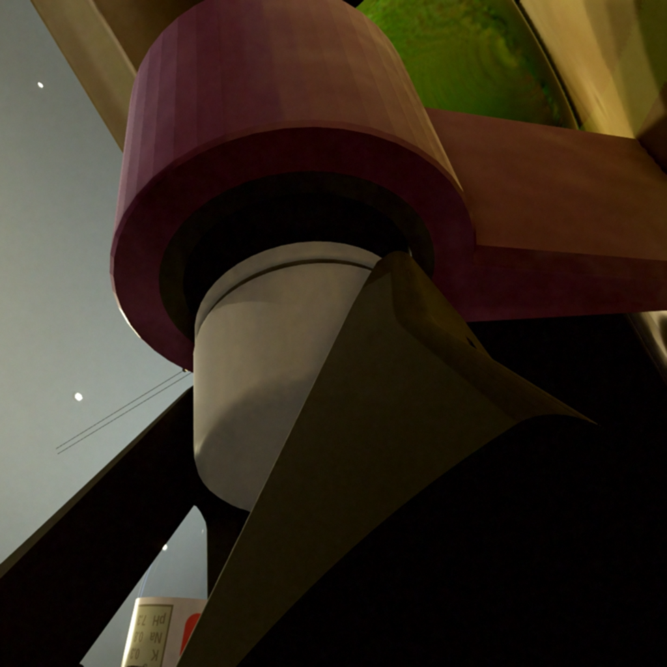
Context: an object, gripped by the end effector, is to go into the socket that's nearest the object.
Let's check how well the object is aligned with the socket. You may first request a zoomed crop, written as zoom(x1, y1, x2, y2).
zoom(100, 110, 490, 500)
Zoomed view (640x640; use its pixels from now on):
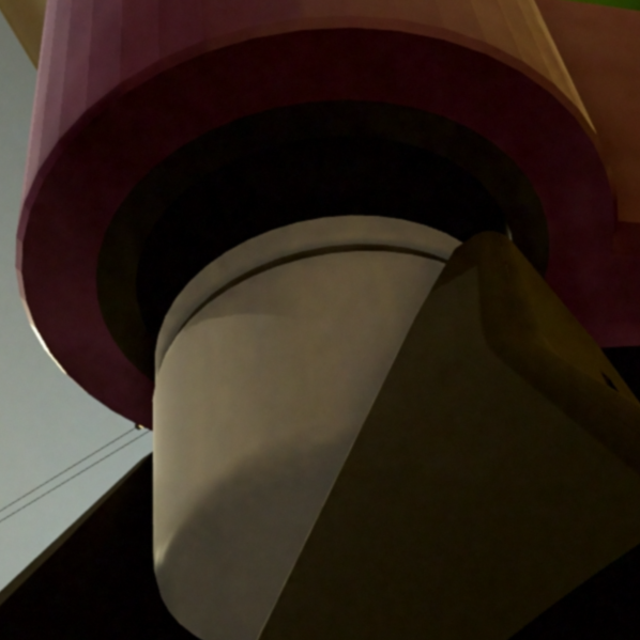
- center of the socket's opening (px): (329, 290)
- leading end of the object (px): (338, 356)
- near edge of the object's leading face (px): (315, 216)
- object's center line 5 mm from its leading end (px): (346, 399)
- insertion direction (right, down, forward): [-0.15, -0.76, 0.63]
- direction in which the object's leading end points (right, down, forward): [-0.16, -0.72, 0.67]
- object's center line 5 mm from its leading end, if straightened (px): (345, 402)
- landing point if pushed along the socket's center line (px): (333, 325)
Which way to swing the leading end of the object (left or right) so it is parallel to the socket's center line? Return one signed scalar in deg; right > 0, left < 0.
1
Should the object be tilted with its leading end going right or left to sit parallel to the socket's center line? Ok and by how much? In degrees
right, 1°
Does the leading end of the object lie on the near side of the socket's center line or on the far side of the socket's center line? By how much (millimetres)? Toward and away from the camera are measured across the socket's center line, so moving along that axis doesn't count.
far side, 4.5 mm
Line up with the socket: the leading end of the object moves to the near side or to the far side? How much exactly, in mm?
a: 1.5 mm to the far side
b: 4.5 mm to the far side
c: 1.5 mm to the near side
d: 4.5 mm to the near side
d
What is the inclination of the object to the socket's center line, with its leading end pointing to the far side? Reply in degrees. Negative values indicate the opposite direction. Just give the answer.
3
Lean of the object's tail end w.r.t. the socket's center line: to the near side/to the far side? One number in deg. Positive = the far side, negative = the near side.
-3
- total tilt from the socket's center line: 4°
